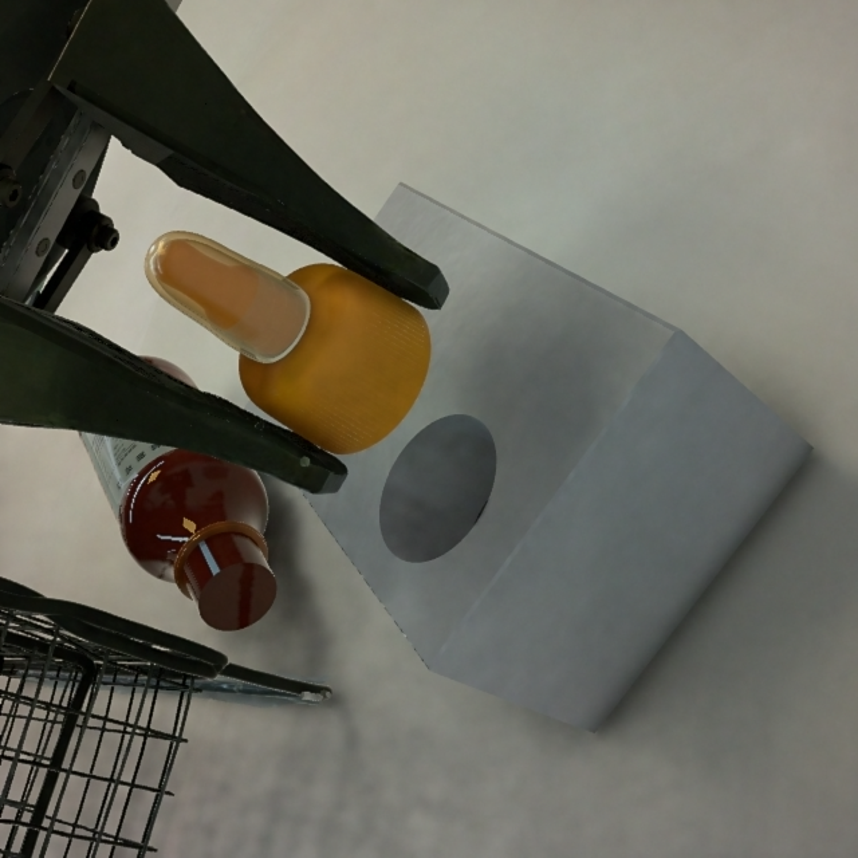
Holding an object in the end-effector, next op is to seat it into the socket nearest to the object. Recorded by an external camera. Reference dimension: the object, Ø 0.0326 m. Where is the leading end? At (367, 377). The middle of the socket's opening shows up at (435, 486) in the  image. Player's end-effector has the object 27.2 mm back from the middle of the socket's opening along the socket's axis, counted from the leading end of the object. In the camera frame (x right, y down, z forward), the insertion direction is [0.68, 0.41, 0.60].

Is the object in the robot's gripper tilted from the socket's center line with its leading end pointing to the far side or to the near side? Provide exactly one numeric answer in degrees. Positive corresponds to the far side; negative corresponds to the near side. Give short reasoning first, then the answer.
If it were straight, the object would be seen about 57° from end-on
It's seen about 52° from end-on
Its rear end leans 57 - 52 = 5° to the near side, so its leading end points to the far side
Answer: 5
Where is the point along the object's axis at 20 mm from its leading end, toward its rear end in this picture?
(292, 331)
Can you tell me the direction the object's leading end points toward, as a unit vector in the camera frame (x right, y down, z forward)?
[0.64, 0.38, 0.67]
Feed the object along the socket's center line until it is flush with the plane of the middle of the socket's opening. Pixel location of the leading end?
(461, 434)
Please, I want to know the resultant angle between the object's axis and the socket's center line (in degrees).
5
